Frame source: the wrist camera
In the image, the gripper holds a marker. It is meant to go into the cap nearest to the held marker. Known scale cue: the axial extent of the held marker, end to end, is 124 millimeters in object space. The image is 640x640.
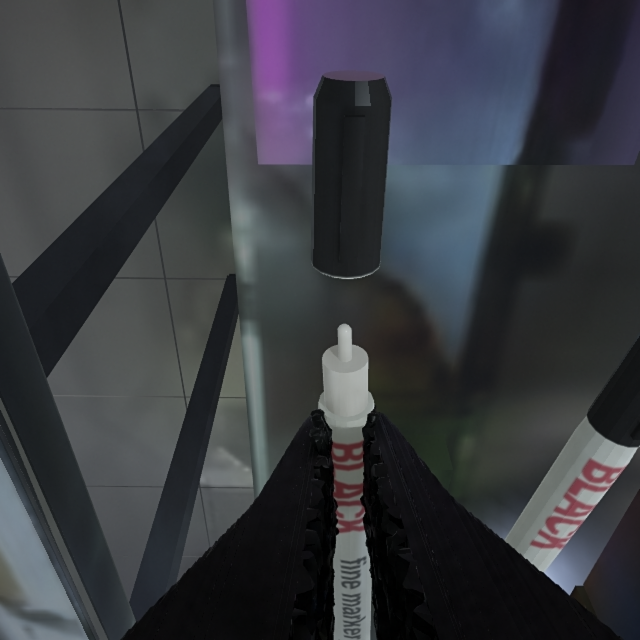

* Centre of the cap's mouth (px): (345, 263)
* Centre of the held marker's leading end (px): (344, 324)
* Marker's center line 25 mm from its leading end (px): (347, 436)
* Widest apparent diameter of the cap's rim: 59 px
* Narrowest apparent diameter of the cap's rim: 27 px
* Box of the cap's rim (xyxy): [316, 250, 375, 277]
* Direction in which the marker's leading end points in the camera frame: [-0.05, -0.82, -0.57]
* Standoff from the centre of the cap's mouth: 9.3 mm
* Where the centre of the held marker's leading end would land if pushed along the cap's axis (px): (346, 271)
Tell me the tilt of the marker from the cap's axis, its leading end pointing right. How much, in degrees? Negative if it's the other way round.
-3
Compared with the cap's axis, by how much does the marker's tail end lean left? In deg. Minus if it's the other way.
-3
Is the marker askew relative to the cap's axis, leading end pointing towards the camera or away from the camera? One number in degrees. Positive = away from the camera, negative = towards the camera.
-1
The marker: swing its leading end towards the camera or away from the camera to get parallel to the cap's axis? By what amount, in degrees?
1 degree away
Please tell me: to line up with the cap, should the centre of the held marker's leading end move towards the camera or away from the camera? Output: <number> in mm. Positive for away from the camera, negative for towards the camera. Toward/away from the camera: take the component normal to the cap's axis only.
2.7
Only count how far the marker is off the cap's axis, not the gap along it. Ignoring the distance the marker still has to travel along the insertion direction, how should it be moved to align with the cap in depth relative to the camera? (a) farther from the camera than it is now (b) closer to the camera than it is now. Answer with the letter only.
a
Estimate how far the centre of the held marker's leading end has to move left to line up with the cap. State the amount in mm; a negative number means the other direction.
0.2
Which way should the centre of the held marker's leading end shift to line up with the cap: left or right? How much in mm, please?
0.2 mm left
